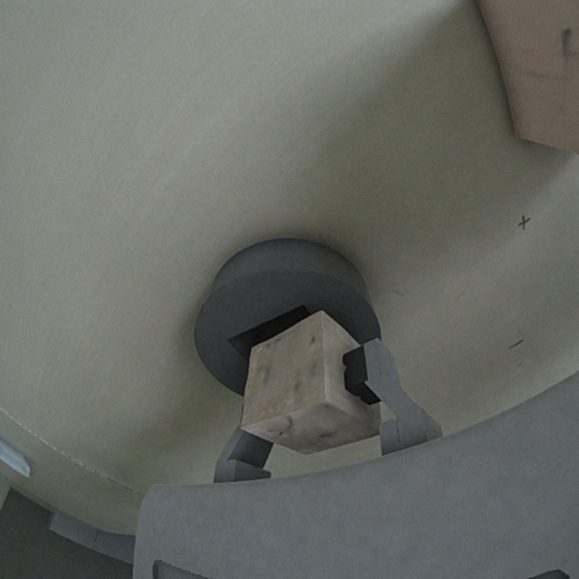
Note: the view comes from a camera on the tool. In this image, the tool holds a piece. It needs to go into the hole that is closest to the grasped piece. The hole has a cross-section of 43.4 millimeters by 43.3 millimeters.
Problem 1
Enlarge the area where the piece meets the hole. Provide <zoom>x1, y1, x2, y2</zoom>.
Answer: <zoom>180, 190, 460, 470</zoom>
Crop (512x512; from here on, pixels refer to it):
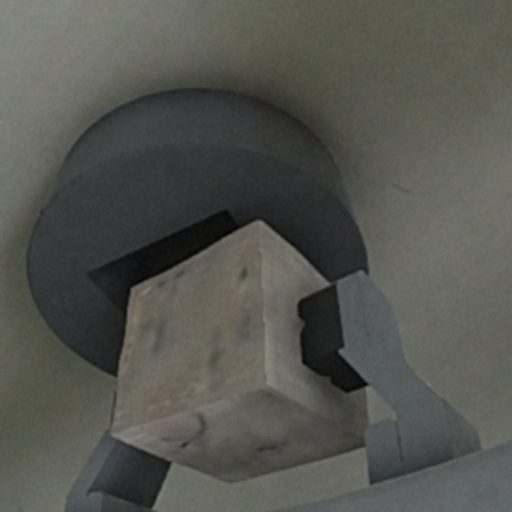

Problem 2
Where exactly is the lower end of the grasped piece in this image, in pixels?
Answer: [243, 295]

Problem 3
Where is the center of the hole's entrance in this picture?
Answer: [196, 297]

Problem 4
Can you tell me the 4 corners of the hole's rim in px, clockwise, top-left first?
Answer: [84, 273], [226, 208], [301, 316], [172, 363]

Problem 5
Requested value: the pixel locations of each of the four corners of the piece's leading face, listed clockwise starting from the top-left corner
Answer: [130, 287], [259, 215], [352, 300], [231, 353]

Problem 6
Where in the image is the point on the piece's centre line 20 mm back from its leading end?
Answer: [244, 364]

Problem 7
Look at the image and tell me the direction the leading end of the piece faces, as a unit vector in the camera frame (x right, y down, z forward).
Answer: [0.04, -0.66, 0.75]

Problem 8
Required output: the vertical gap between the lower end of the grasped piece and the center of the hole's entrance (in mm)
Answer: 8.1

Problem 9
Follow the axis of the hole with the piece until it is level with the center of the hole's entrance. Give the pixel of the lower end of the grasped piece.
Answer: [242, 274]

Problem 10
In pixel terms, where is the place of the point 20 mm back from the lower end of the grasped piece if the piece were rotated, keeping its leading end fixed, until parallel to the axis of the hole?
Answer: [246, 357]

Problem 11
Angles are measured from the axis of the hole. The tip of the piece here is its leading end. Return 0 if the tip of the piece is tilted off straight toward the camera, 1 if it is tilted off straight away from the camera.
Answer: 0

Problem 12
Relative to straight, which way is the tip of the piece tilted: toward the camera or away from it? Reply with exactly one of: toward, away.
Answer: toward

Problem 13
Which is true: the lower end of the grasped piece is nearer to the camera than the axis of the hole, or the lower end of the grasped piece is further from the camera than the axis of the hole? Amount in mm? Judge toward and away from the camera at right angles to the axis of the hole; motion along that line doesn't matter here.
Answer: 8.5 mm nearer

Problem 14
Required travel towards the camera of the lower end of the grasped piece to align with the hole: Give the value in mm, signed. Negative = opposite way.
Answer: -8.5

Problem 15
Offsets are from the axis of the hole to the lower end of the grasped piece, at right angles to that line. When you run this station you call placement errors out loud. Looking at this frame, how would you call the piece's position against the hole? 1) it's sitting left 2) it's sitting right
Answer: 2

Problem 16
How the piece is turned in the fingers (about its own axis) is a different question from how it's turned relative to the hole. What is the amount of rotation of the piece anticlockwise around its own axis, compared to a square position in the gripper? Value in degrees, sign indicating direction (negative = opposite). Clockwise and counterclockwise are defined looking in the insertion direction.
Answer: 1

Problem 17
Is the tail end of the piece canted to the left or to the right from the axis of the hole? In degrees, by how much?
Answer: 1° left

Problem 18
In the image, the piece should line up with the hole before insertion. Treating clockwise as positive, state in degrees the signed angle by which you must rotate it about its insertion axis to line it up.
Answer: +10°

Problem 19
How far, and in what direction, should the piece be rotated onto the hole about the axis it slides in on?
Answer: 10 degrees clockwise
